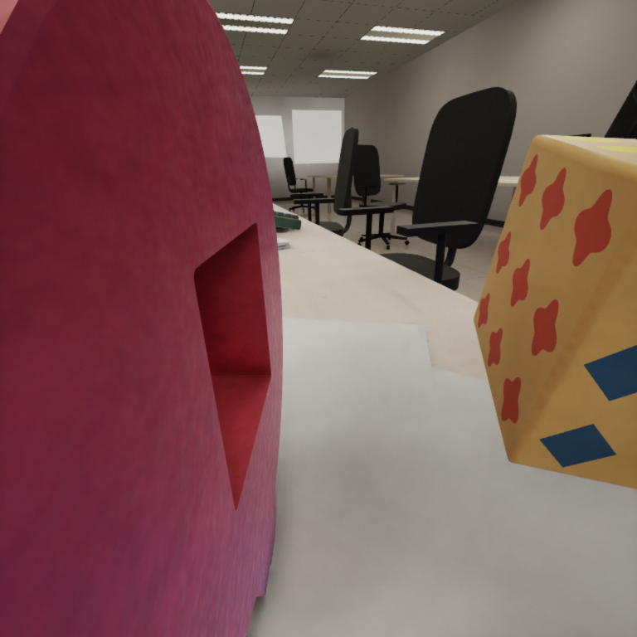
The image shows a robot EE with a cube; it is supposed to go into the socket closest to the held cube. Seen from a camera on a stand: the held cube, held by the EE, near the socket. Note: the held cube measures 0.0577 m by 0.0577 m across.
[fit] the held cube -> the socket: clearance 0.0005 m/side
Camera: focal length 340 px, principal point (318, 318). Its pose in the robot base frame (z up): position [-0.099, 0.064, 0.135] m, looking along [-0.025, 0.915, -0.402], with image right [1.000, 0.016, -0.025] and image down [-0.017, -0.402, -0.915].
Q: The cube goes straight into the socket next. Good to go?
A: No. Tilt the cube's rear end 10° up in the image and 10° away from the camera, pivoting on its leading end. Turn it 9° clockwise, as seen from its rear end. Move the cube 14 mm down in the image and 13 mm away from the camera. Then push it straight in.
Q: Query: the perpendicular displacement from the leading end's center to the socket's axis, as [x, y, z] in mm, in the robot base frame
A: [0.0, 6.6, -18.5]
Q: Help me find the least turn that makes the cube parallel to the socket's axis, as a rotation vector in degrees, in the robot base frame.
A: [0, -5, 13]
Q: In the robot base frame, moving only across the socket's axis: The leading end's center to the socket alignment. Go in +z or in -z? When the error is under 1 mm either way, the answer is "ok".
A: -z
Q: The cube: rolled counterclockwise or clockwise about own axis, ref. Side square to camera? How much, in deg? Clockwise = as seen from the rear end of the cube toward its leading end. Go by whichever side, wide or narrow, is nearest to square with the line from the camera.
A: Counterclockwise, 24°
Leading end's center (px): (519, 283)
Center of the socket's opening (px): (247, 344)
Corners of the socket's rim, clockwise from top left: (192, 271), (256, 221), (271, 375), (235, 514)
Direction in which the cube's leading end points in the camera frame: [-0.97, -0.15, 0.19]
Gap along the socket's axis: 67 mm
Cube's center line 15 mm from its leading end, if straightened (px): (584, 282)
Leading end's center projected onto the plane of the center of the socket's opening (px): (233, 289)
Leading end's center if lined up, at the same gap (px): (492, 340)
